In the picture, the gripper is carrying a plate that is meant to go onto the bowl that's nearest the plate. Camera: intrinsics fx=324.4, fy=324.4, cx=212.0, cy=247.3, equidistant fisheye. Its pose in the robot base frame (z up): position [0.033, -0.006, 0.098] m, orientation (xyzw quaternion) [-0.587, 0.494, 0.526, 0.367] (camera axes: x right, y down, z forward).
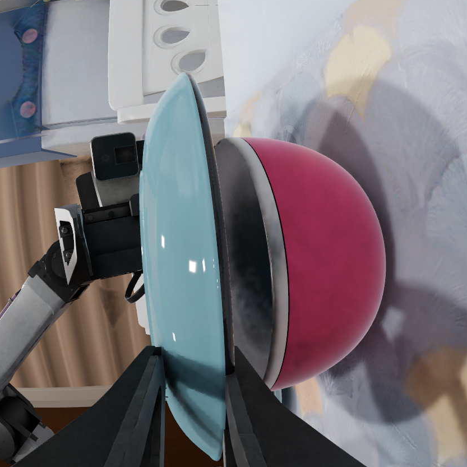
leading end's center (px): (191, 267)
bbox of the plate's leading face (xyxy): [176, 72, 236, 459]
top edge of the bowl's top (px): (214, 146)
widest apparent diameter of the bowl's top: 257 px
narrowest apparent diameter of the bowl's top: 64 px
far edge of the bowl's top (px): (207, 269)
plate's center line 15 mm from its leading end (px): (161, 269)
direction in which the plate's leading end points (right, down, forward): [0.98, -0.08, 0.16]
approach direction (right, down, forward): [0.98, -0.09, 0.18]
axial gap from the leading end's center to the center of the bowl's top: 16.4 mm
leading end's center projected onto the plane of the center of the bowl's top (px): (224, 264)

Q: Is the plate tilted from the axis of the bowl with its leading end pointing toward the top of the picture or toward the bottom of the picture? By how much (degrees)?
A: 1° down

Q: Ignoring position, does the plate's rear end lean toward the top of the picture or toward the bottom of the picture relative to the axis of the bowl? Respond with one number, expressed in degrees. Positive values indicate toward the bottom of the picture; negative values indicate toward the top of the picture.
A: -1

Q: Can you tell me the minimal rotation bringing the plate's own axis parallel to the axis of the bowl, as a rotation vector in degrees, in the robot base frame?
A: [1, 0, 0]

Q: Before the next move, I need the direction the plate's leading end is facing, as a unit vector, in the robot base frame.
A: [-0.01, -0.02, -1.00]

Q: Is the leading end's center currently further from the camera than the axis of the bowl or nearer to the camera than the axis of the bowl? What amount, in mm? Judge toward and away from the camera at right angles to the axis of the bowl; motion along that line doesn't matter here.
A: Unclear from this view: somewhere between 2.0 mm nearer and 8.0 mm further. A closer look or another angle would help.

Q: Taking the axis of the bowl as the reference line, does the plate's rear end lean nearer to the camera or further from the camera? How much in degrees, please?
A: 1° further

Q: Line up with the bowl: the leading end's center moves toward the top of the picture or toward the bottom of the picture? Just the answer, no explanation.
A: down
